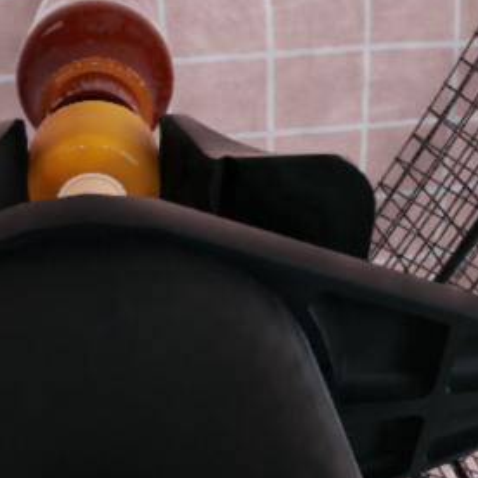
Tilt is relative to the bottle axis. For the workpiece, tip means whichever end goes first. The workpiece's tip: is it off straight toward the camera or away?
Toward, by 3°.
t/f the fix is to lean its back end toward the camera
true
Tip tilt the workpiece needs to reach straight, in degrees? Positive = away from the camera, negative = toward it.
+3°
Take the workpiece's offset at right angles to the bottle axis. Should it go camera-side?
Yes.
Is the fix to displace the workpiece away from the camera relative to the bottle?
No
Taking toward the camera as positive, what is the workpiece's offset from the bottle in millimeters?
-5 mm
